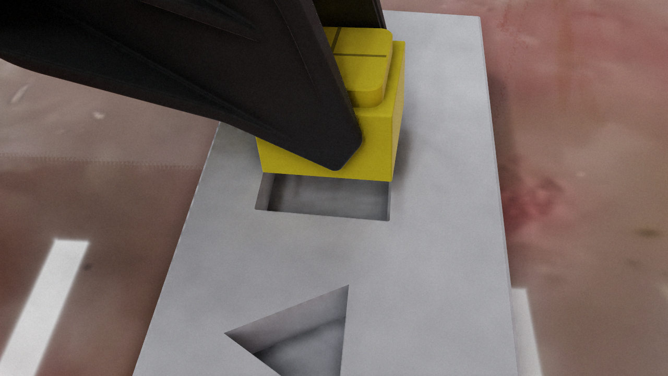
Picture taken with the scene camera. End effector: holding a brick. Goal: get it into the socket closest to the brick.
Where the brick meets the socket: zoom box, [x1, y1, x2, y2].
[170, 0, 480, 310]
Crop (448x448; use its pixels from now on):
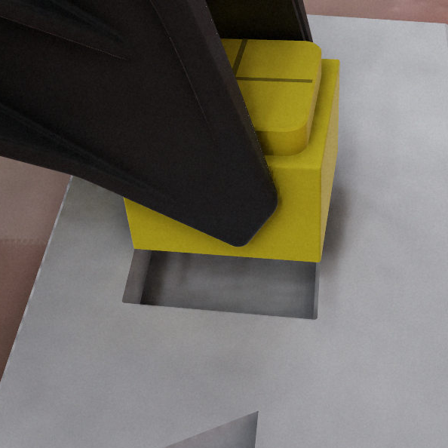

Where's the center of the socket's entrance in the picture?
(229, 239)

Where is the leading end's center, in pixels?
(241, 196)

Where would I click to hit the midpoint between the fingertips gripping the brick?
(287, 157)

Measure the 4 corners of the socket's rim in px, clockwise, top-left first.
(154, 170), (323, 183), (317, 319), (121, 302)

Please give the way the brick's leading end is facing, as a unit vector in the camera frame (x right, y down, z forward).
[0.07, 0.72, 0.69]

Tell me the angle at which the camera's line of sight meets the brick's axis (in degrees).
51

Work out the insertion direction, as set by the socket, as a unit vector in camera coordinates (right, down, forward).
[-0.01, 0.65, 0.76]

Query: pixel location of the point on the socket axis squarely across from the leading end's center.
(229, 214)

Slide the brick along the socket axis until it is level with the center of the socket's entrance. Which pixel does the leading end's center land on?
(240, 221)

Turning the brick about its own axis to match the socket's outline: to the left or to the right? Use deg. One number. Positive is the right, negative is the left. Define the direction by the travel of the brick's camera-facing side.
4

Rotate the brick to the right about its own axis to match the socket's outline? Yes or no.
Yes

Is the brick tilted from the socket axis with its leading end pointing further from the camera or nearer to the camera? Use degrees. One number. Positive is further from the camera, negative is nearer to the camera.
-6

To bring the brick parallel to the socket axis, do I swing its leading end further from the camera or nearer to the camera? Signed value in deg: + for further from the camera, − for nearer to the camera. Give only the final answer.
6

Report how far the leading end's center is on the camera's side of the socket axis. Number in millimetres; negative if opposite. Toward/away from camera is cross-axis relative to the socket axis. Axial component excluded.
-4.5

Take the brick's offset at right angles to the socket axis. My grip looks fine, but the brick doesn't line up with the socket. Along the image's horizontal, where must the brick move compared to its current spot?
To the left of it.

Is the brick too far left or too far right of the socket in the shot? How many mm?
Right, 2.1 mm
